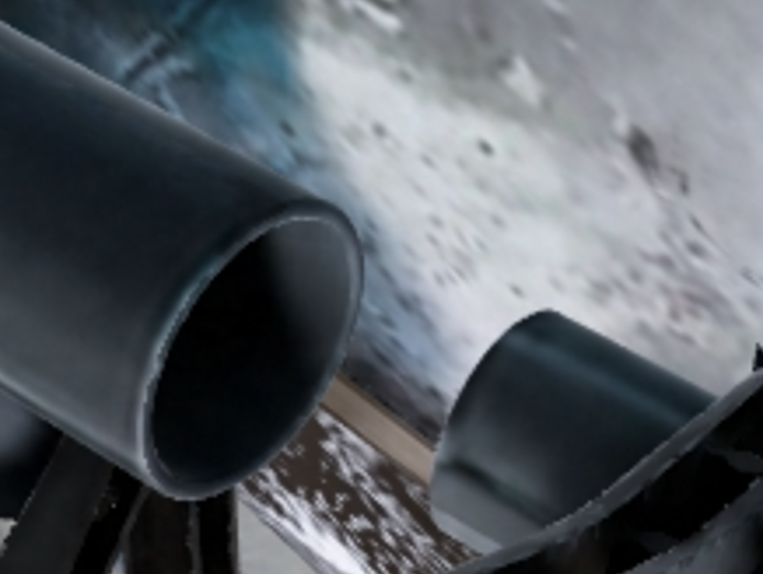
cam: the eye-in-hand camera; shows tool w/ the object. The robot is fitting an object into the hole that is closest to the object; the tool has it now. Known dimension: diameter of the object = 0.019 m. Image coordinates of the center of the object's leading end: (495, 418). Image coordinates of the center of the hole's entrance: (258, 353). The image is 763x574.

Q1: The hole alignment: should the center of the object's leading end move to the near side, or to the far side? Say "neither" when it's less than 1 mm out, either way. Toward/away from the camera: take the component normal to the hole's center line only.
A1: far side
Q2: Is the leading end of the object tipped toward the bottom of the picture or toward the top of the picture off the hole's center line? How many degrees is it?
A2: down, 1°
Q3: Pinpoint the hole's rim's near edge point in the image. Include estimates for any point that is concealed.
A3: (188, 315)
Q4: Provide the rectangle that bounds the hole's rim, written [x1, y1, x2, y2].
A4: [154, 220, 353, 481]
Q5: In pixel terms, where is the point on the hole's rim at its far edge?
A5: (319, 387)
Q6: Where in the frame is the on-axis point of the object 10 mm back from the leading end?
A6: (602, 477)
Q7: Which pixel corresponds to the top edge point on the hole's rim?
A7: (333, 227)
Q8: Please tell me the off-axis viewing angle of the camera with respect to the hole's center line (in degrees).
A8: 60°
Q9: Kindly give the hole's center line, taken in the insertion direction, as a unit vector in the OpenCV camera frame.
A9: [-0.82, -0.45, 0.35]
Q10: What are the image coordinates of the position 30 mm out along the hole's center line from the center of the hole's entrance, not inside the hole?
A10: (549, 525)
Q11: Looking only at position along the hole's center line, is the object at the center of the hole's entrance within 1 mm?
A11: no
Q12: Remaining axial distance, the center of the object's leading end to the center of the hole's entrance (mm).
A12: 23.6 mm
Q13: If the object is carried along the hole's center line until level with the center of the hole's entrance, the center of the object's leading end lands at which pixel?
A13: (263, 284)
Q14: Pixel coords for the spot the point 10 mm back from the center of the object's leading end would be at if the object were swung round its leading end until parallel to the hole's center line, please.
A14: (601, 478)
